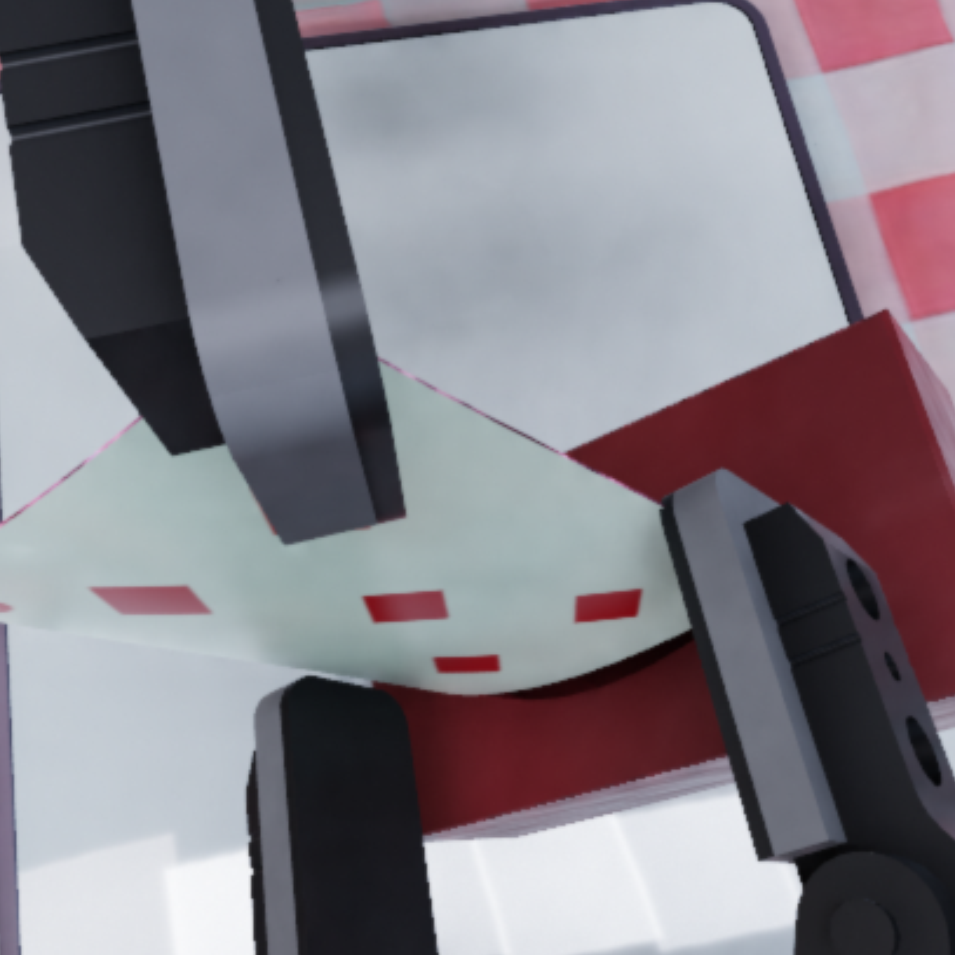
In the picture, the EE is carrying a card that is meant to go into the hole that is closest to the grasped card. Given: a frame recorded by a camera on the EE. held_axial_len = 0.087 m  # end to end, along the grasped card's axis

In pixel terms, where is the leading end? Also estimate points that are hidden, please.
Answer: [613, 650]
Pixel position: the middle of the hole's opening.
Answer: [618, 649]
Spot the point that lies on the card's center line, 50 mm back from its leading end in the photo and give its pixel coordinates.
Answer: [362, 582]
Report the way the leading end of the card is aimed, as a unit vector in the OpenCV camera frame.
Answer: [0.59, 0.26, 0.76]
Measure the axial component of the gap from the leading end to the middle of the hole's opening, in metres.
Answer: 0.007 m
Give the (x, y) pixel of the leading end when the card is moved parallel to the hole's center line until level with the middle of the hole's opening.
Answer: [636, 655]
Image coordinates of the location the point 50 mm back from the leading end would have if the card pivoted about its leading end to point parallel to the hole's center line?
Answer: [378, 597]
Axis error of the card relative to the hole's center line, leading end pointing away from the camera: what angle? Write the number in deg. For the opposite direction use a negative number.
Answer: -3
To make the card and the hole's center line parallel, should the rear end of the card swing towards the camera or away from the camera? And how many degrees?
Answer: towards, 3°
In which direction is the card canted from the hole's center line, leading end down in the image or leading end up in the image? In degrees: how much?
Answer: down, 1°
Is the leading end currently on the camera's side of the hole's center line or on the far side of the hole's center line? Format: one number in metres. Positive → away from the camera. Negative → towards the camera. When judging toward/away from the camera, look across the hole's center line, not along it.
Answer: -0.003
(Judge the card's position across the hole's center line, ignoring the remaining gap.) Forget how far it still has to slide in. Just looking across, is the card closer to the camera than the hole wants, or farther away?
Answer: closer
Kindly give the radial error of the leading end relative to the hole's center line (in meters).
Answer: 0.003 m
